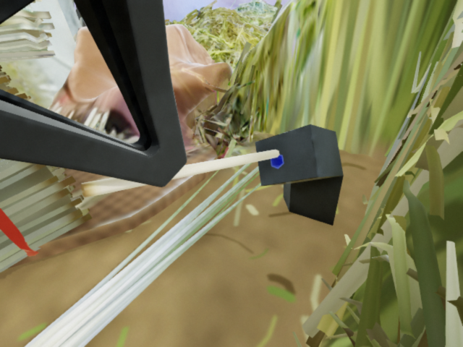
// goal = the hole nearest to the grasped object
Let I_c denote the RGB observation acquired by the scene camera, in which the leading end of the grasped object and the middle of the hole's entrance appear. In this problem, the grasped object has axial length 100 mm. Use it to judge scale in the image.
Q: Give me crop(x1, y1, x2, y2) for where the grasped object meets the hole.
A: crop(230, 100, 330, 200)
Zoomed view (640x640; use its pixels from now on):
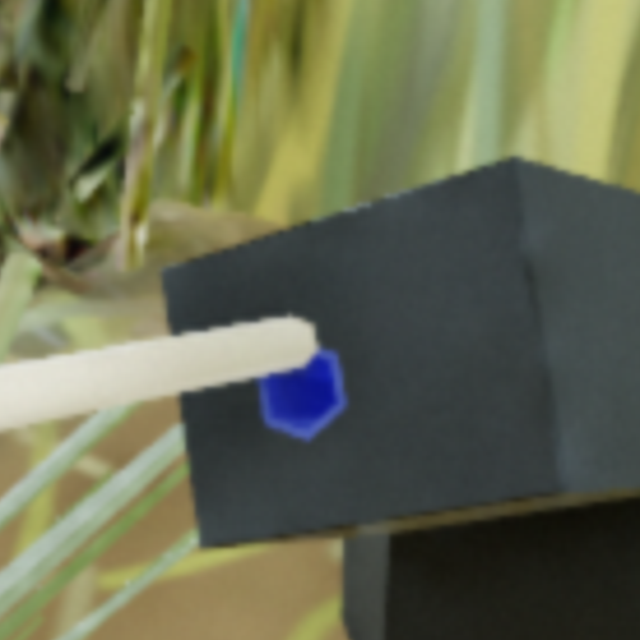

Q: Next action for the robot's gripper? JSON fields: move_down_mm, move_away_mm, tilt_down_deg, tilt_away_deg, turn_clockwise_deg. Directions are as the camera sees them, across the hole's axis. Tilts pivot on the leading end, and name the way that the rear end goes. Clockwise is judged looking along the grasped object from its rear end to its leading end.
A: {"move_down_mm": 4.5, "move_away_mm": 1.4, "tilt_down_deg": -9, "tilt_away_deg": -3, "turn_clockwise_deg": 0}

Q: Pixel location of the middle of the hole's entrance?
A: [300, 389]

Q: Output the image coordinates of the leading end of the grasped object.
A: [297, 341]

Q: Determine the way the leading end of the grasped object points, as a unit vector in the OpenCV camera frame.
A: [0.73, -0.17, 0.66]

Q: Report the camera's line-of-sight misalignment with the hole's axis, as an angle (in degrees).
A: 33

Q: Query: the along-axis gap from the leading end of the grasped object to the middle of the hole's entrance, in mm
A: 3

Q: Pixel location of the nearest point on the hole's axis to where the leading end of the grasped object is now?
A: [280, 389]

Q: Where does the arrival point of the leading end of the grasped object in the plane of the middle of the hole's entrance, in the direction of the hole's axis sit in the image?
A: [316, 343]
